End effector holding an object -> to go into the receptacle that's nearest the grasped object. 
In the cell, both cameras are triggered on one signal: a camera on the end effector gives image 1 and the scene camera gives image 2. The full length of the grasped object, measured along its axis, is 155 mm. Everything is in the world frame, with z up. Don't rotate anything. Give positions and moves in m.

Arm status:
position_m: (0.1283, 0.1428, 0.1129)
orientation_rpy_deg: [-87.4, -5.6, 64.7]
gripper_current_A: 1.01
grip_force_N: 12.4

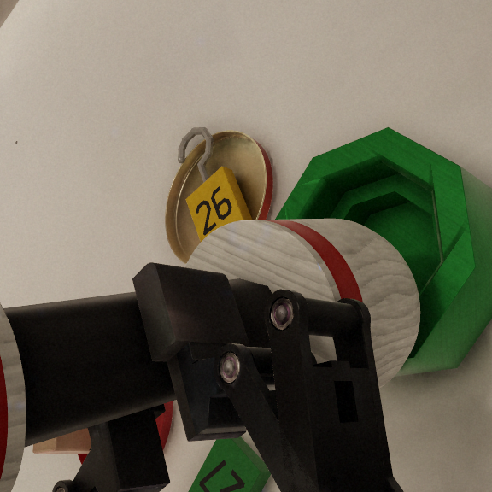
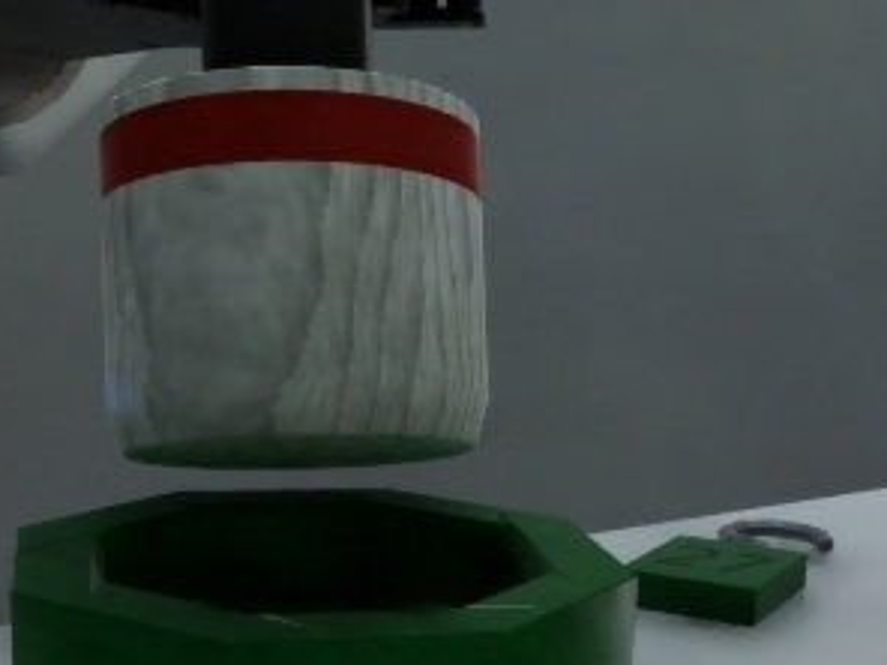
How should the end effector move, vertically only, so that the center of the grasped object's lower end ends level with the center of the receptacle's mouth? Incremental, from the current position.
(0.0000, 0.0000, -0.0087)

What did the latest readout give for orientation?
[-87.4, -5.6, 64.7]

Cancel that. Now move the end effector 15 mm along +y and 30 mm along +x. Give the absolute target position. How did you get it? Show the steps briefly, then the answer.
Now at (0.1283, 0.1428, 0.1129)
Move by (0.0300, 0.0150, 0.0000)
x: 0.1283 + 0.0300 = 0.1583
y: 0.1428 + 0.0150 = 0.1578
z: 0.1129 + 0.0000 = 0.1129
Answer: (0.1583, 0.1578, 0.1129)
